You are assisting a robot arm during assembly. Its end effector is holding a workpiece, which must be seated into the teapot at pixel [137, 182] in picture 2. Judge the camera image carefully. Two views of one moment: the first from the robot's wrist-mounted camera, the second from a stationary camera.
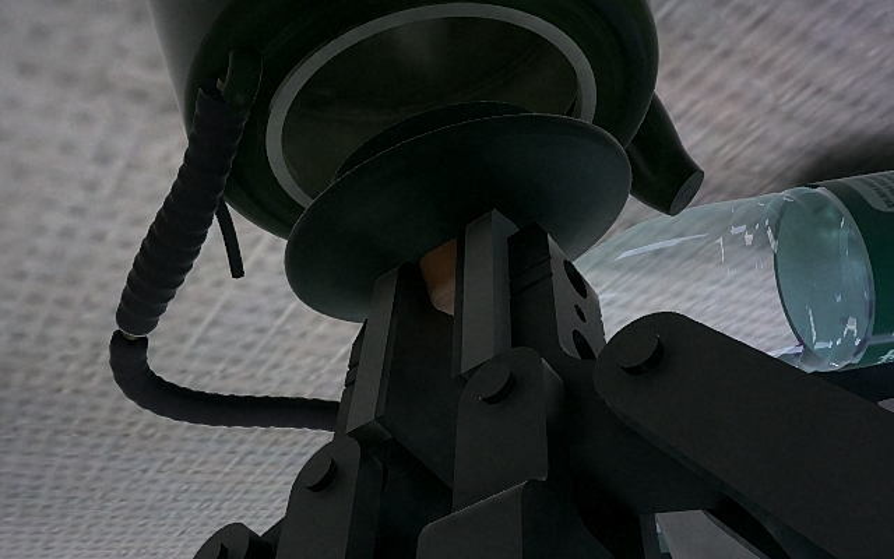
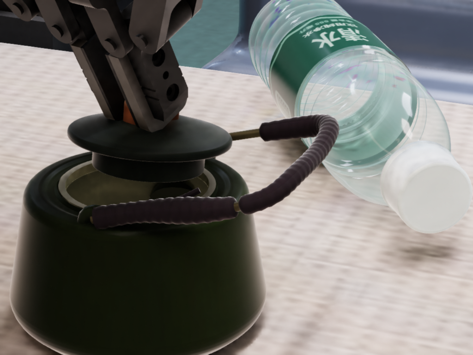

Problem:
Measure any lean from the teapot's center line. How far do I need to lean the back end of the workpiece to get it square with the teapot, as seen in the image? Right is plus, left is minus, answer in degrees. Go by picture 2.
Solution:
-4°

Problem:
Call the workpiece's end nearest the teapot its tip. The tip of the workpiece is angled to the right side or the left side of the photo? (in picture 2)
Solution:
It is angled to the left side.

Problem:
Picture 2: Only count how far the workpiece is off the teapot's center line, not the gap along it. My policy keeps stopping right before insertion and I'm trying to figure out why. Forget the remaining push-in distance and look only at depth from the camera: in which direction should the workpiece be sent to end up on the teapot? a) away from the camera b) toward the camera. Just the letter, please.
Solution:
b

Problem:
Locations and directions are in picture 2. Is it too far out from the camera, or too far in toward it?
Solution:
Too far out from the camera, 1 mm.

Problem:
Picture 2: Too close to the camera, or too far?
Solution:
Too far.

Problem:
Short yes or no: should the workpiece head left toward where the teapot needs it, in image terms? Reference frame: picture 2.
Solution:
Yes

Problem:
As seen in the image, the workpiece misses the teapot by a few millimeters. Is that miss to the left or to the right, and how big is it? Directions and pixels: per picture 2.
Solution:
To the right, 4 mm

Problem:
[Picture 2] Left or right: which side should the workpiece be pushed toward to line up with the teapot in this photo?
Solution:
left

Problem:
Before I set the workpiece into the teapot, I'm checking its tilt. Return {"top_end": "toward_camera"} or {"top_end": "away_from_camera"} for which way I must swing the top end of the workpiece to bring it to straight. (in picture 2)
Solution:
{"top_end": "toward_camera"}

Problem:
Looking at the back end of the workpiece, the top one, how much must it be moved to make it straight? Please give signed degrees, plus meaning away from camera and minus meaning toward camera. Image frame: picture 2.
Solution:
-6°
